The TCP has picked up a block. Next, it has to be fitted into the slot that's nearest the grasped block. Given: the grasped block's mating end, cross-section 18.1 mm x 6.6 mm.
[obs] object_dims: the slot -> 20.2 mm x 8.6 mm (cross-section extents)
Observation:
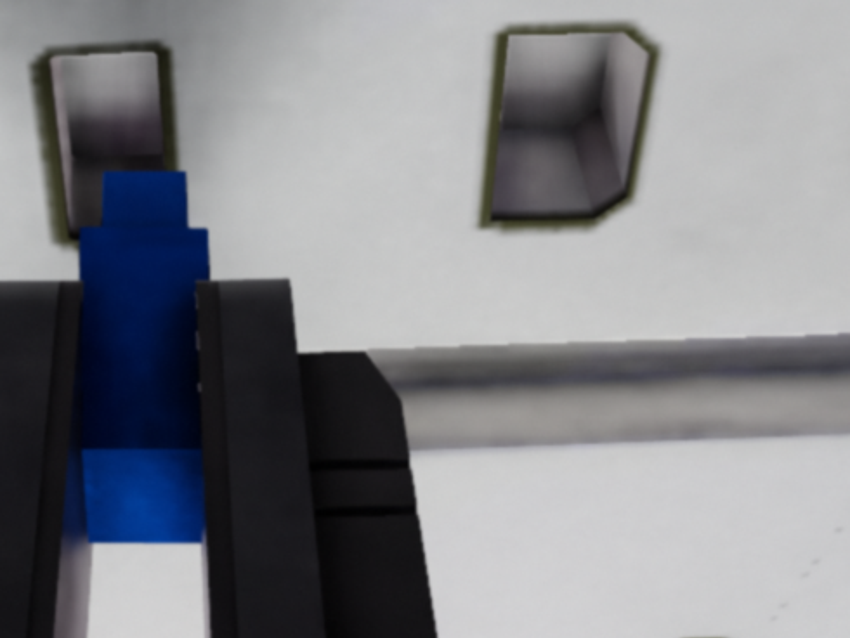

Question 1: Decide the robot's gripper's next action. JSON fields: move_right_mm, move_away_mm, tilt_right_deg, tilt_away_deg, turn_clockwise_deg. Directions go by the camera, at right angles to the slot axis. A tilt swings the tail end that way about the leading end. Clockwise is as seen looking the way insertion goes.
{"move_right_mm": -3.0, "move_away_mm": -2.9, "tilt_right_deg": 1, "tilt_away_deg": 6, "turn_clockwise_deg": -1}
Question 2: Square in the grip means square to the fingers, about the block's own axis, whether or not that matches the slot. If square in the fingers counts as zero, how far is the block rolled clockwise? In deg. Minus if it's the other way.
-0.7
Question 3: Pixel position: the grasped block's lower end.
[149, 259]
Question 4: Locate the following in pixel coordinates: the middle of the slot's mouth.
[111, 151]
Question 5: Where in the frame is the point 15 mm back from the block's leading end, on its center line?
[149, 389]
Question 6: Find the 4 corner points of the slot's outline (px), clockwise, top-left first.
[47, 57], [156, 51], [169, 236], [69, 241]
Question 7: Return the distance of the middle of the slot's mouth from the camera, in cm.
15.9 cm
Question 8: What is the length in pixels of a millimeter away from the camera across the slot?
9.1
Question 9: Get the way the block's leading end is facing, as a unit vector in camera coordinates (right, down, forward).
[0.02, -0.65, 0.76]
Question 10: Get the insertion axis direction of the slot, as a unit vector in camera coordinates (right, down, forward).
[0.01, -0.72, 0.69]
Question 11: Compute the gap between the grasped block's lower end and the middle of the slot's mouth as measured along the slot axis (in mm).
10
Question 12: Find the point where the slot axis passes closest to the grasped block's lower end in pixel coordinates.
[111, 233]
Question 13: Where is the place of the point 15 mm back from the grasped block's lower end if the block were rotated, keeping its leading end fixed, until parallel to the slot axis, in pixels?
[151, 402]
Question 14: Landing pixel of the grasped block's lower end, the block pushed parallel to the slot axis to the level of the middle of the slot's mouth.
[147, 177]
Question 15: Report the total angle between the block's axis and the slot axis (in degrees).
5.6
